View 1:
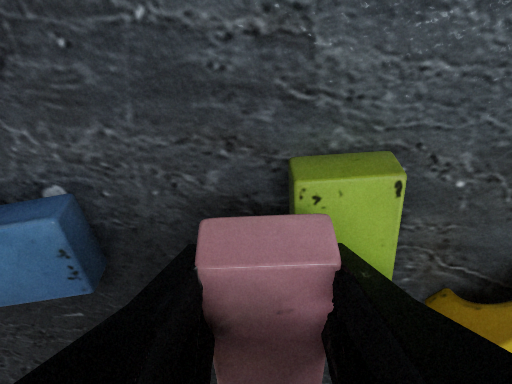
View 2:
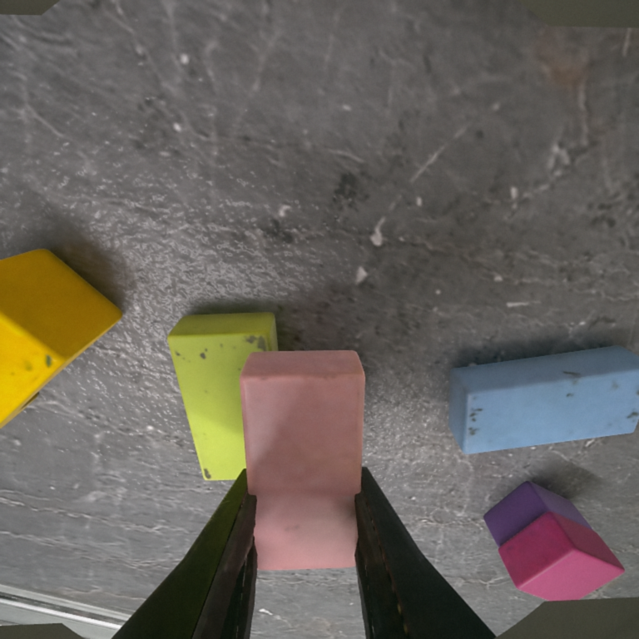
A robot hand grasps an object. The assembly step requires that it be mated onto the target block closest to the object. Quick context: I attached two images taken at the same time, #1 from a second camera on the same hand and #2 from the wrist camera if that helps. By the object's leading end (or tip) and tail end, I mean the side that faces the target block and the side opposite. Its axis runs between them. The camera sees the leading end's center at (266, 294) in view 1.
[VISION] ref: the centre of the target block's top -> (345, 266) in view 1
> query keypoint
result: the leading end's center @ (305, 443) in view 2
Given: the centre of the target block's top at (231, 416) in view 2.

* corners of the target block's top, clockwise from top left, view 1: (293, 181), (410, 173), (386, 332), (296, 338)
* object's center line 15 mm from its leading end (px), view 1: (269, 346)
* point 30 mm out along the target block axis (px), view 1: (372, 353)
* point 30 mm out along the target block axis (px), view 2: (205, 503)
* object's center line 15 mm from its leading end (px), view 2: (304, 482)
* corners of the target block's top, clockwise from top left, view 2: (163, 336), (269, 331), (285, 479), (202, 483)
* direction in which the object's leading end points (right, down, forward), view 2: [-0.03, -0.29, 0.96]
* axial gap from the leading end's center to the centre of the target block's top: 11.1 mm
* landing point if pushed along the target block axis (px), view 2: (305, 417)
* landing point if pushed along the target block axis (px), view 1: (265, 267)

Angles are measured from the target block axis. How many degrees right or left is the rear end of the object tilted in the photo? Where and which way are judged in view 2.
1.8° left.

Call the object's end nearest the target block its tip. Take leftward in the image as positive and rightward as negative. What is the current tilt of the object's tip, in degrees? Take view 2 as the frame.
-1.8°

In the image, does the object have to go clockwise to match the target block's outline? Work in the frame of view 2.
No.

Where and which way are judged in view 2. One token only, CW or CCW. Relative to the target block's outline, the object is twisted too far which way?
CW

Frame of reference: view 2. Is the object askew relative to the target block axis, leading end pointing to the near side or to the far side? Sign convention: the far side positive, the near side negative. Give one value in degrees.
8.4

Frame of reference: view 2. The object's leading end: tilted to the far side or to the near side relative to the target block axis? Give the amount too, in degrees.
far side, 8.4°

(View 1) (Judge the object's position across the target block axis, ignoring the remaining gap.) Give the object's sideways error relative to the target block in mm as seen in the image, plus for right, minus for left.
-23.3 mm

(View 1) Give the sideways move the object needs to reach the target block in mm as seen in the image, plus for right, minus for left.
+23.3 mm
